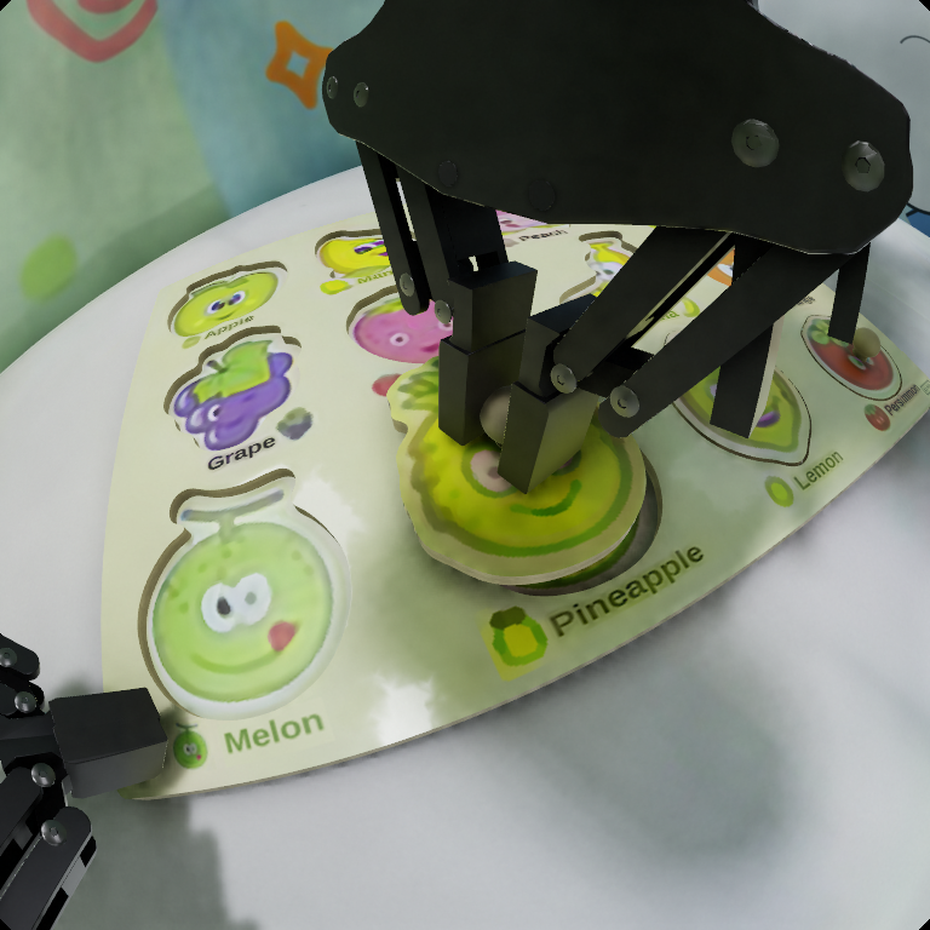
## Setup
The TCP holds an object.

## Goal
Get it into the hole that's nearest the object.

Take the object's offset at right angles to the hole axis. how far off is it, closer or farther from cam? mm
closer, 2 mm
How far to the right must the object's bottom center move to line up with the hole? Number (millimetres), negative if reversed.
7
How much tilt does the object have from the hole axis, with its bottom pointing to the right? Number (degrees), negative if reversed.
0
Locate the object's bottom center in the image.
(505, 447)
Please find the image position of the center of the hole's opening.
(535, 462)
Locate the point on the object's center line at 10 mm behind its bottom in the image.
(506, 414)
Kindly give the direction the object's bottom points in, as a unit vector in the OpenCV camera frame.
[0.06, 0.61, 0.79]
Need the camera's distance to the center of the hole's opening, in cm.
10.3 cm
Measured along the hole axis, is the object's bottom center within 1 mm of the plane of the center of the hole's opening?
no
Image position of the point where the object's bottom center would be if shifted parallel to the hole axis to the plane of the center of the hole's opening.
(505, 466)
